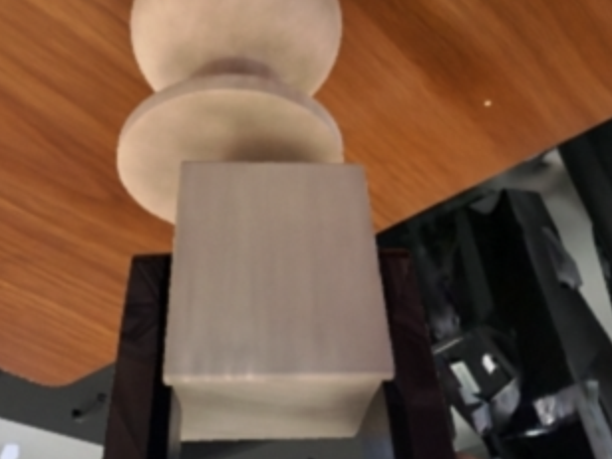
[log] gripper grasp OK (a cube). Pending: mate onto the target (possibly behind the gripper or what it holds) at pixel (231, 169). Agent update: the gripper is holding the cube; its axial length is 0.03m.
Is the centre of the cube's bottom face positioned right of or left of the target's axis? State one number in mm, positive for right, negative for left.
6.1
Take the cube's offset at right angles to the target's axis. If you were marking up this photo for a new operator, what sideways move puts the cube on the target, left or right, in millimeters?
Left, 6.1 mm
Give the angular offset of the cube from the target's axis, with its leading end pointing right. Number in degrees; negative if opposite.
0
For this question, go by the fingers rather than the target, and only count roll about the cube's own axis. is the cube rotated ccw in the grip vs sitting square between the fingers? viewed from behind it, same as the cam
no
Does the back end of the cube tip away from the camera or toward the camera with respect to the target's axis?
Away
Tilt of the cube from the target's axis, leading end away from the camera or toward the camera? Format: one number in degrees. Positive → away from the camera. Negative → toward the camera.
-7
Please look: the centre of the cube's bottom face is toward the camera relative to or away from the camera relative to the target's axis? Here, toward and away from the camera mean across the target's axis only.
Toward
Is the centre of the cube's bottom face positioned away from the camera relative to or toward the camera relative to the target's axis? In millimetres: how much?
2.6 mm toward
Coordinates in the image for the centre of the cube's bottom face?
x=265, y=206
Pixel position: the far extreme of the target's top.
x=231, y=235
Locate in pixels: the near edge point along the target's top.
x=230, y=89
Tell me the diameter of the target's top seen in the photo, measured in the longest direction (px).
227
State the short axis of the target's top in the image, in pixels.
144
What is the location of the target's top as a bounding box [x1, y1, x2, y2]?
[115, 90, 343, 234]
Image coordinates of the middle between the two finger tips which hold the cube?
x=268, y=282
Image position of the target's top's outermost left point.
x=116, y=169
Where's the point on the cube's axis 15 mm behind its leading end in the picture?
x=266, y=299
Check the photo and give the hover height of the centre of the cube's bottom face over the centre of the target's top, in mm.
9.4
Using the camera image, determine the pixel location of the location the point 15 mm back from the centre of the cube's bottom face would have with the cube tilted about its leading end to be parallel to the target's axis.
x=266, y=294
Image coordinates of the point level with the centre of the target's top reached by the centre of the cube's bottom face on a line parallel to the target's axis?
x=265, y=160
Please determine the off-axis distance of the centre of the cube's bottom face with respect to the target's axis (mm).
6.6
